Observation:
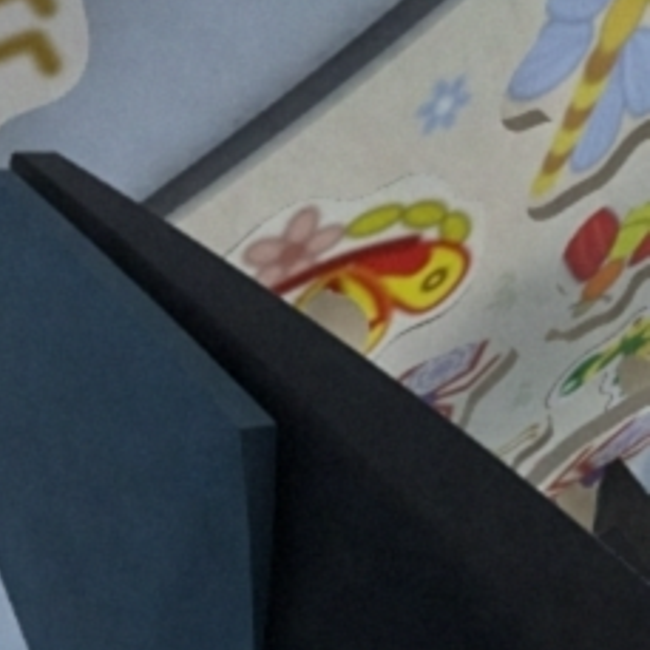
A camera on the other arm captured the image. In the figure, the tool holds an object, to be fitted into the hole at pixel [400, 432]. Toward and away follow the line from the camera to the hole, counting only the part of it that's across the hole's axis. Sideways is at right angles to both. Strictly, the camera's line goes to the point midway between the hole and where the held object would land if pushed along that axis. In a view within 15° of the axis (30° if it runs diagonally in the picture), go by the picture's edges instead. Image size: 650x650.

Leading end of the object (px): (559, 482)
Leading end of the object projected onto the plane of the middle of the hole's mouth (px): (486, 349)
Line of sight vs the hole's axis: 70 degrees
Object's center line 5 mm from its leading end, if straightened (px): (569, 502)
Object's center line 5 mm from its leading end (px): (569, 502)
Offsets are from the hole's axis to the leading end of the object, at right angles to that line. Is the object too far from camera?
No
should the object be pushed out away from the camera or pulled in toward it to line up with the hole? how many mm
pushed out away from the camera, 11.9 mm
